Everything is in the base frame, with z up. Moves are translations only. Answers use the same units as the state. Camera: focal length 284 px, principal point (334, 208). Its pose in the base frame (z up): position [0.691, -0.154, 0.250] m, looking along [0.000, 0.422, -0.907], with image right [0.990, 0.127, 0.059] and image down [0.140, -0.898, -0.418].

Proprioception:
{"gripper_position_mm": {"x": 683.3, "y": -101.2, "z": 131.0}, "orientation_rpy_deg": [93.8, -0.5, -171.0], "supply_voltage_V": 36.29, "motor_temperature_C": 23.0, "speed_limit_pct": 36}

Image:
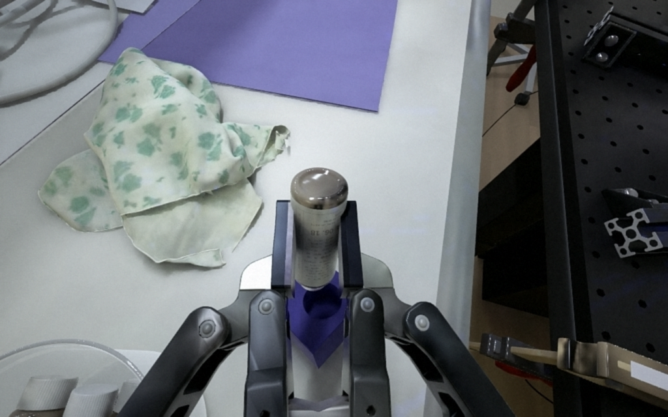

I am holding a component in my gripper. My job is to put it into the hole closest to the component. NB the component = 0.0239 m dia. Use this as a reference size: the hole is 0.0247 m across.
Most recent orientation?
[93.8, -0.5, -171.0]
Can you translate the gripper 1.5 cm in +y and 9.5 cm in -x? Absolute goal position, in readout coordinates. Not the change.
{"x": 588.3, "y": -86.2, "z": 131.0}
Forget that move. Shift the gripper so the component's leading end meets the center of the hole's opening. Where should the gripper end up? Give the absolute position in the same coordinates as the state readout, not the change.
{"x": 690.4, "y": -109.6, "z": 110.3}
